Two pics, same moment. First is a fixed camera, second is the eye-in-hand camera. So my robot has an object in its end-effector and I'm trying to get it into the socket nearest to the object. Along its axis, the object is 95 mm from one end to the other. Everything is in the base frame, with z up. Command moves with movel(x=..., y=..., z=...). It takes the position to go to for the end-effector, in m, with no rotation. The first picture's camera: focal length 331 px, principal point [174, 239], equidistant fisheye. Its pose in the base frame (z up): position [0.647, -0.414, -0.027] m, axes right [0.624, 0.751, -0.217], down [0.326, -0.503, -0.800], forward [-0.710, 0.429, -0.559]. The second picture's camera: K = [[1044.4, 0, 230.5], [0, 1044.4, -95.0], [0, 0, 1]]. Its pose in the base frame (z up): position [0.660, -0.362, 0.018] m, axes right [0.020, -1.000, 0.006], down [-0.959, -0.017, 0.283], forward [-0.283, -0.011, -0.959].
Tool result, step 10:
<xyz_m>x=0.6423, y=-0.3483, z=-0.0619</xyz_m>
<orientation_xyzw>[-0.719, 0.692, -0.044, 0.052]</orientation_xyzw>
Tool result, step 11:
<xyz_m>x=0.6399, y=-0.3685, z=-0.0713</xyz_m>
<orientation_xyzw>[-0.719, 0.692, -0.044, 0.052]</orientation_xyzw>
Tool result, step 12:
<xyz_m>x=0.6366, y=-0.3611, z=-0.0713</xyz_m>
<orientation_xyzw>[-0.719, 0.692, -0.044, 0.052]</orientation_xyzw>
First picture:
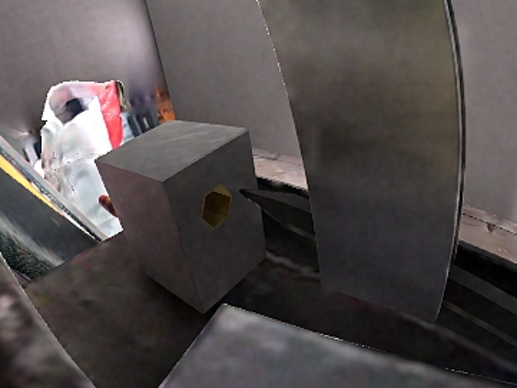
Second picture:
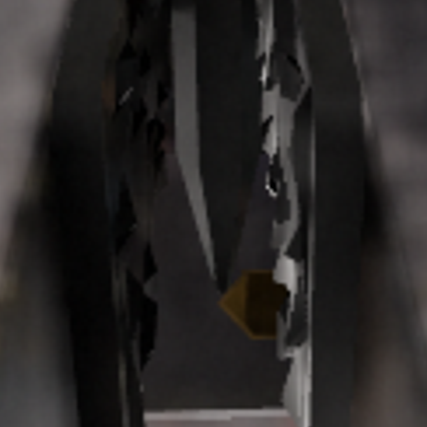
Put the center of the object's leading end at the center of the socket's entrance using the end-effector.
movel(x=0.6333, y=-0.3665, z=-0.0742)

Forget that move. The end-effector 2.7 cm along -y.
movel(x=0.6366, y=-0.3881, z=-0.0713)
